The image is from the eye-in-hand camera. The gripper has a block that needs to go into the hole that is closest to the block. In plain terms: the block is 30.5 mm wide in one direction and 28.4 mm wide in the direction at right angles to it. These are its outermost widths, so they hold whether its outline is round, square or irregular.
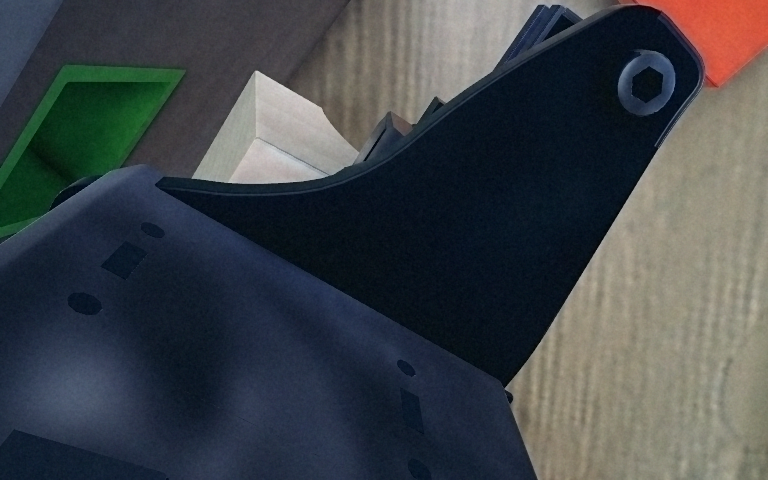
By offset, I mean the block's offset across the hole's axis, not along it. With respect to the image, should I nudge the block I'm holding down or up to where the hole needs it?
down
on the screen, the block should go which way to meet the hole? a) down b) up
a
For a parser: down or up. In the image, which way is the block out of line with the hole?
up
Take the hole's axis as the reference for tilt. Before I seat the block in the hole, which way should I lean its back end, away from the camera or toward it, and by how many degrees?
Toward the camera, by 24 degrees.
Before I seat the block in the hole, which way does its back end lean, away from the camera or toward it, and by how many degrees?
Away from the camera, by 24 degrees.
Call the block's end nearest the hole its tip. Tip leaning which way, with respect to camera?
Toward the camera.
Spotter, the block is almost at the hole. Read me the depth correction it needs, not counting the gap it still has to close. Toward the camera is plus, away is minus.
-3.5 mm
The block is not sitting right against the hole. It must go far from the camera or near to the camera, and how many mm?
Far from the camera, by 3.5 mm.
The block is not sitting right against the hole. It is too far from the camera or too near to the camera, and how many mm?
Too near to the camera, by 3.5 mm.
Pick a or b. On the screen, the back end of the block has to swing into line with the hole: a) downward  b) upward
a
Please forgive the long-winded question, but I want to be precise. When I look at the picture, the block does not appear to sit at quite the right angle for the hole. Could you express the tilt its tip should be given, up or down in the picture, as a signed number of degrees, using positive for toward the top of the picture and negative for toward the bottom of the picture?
+17°
